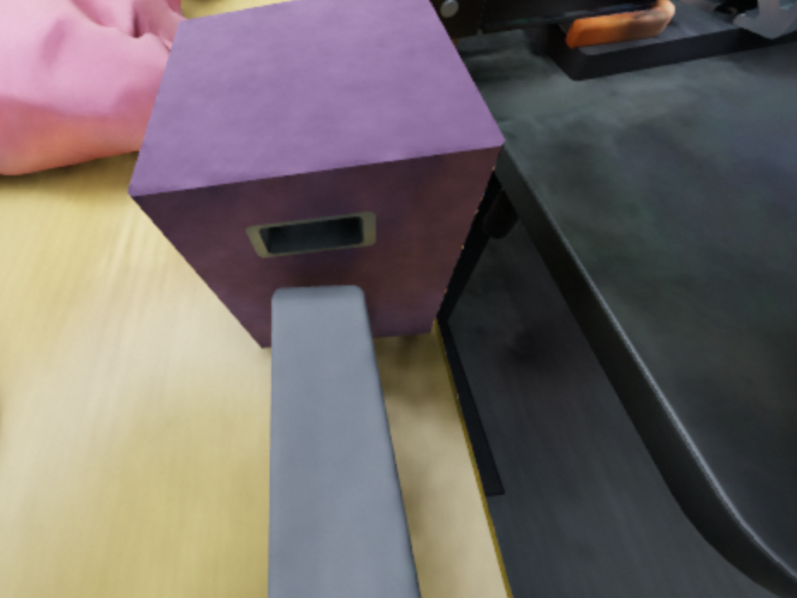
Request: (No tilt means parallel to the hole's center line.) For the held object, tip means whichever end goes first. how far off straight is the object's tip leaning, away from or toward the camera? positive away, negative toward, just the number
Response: +9.7°
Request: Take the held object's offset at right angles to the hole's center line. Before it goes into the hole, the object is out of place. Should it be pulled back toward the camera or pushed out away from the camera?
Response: Pulled back
